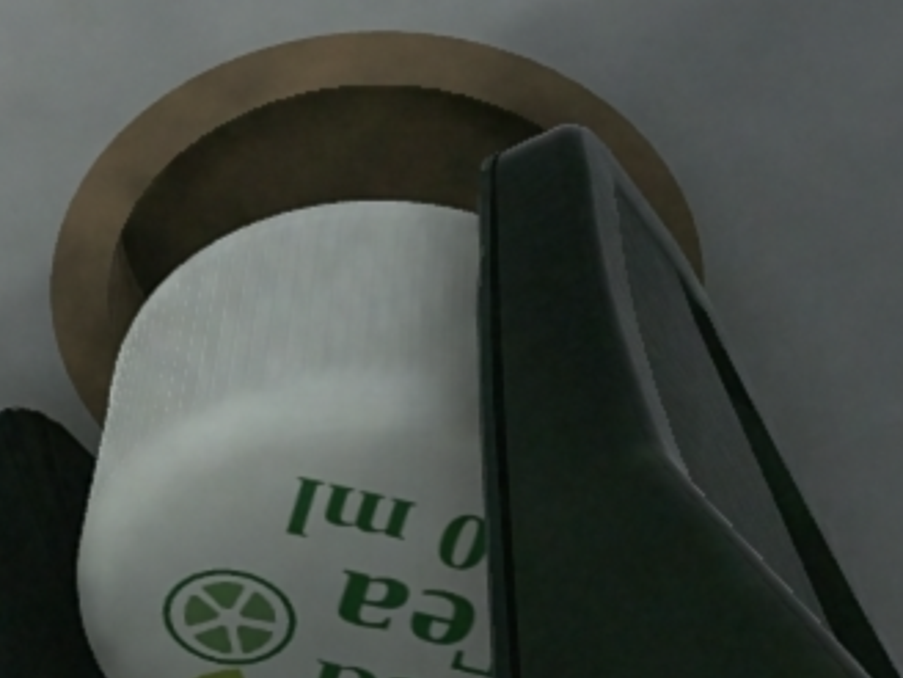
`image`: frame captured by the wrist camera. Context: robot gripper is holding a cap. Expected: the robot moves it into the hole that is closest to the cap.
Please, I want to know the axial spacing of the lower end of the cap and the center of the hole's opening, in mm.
10 mm
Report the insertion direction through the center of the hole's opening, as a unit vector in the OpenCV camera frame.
[0.05, -0.55, 0.83]
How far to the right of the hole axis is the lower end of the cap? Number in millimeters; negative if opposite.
0
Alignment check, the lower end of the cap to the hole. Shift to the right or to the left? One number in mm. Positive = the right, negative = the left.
0
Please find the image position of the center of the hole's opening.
(373,309)
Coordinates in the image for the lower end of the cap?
(387,427)
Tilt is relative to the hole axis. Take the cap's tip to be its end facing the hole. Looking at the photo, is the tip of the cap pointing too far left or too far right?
It's pointing too far right.
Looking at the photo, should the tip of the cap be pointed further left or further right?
It should be pointed further left.
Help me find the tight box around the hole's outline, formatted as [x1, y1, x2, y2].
[108, 85, 643, 504]
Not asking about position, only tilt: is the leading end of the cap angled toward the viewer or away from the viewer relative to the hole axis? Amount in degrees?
away, 1 deg
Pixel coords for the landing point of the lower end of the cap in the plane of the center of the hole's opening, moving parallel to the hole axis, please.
(381,308)
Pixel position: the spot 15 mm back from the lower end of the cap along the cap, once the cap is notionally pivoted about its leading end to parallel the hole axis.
(398,633)
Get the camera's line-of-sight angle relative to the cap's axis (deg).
41 deg
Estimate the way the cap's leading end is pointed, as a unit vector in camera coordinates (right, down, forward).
[0.13, -0.54, 0.83]
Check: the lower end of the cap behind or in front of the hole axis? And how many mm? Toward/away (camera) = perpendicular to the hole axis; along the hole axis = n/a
0 mm
